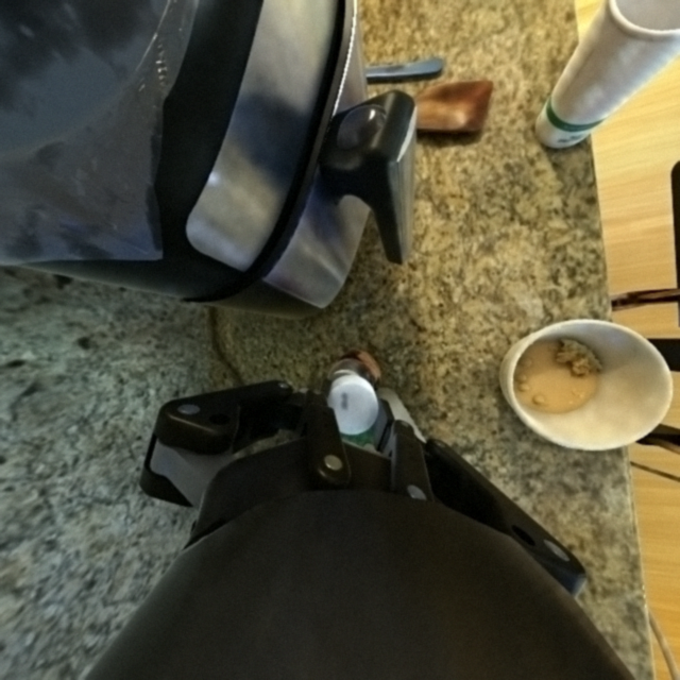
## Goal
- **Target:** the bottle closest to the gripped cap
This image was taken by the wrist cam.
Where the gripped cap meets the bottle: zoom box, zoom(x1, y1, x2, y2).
zoom(300, 360, 410, 470)
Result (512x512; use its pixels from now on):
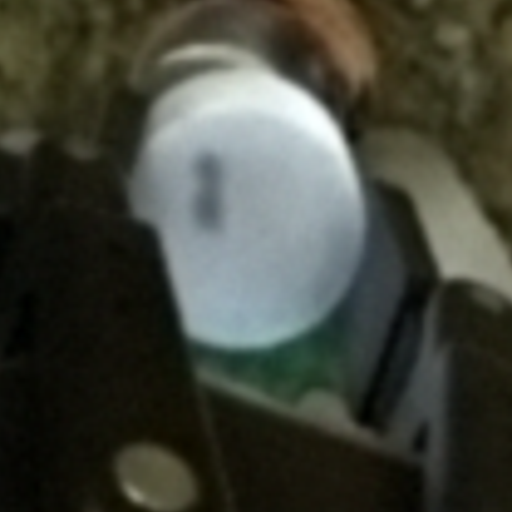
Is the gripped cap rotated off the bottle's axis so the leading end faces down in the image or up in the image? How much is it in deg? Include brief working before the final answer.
Leading end at (235, 185)
10 mm back along its center line: (237, 207)
If it were straight, that would be at (224, 203)
The difference has a component of 3.0 px down in the image
At about 6.1 px/mm, that's 3.0 / 6.1 = 0.5 mm
Its back end leans asin(0.5 / 10) = 3° that way, so its leading end points up in the image
Answer: up, 3 deg
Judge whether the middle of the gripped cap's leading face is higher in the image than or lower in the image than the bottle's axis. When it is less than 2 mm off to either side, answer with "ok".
lower
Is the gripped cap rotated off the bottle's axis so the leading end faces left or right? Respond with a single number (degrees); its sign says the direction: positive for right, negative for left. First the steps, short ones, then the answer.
Leading end at (235, 185)
10 mm back along its center line: (237, 207)
If it were straight, that would be at (224, 203)
The difference has a component of 13.2 px right
At about 5.97 px/mm, that's 13.2 / 5.97 = 2.2 mm
Its back end leans asin(2.2 / 10) = 13° that way, so its leading end points left
Answer: -13
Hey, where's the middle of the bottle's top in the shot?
(196, 151)
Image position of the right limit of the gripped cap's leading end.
(353, 184)
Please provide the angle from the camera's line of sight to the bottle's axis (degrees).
20 deg
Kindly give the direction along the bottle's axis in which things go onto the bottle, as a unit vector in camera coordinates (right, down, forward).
[0.24, -0.01, 0.97]
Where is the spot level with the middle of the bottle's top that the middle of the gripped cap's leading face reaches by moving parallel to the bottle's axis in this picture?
(245, 170)
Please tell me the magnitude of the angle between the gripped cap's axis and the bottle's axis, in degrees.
13 deg
